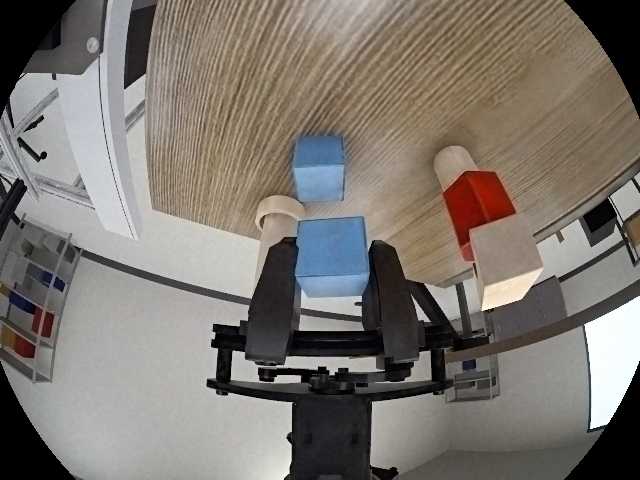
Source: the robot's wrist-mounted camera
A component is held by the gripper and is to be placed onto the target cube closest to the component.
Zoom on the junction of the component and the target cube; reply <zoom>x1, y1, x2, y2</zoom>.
<zoom>260, 140, 430, 310</zoom>
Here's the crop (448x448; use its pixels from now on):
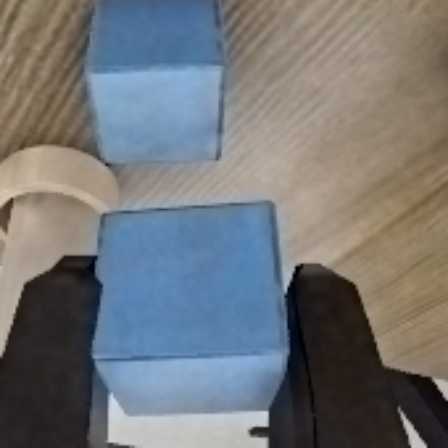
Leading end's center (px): [194, 251]
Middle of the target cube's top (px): [158, 119]
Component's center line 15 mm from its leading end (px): [195, 325]
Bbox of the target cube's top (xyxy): [82, 65, 227, 166]
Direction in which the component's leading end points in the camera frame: [0.02, -0.86, 0.51]
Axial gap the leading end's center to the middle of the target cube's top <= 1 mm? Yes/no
No
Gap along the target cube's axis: 34.2 mm
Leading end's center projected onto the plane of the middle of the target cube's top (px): [192, 118]
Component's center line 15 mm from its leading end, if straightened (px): [194, 324]
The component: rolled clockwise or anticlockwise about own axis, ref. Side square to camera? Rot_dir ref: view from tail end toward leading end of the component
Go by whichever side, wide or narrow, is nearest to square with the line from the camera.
Anticlockwise
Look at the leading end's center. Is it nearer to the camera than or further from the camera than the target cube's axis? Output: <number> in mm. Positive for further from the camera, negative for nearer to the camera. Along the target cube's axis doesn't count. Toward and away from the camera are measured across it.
-0.5
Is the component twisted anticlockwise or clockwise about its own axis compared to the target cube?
Anticlockwise
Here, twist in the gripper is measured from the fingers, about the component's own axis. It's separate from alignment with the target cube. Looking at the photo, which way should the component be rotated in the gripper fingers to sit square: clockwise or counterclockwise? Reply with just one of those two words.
clockwise
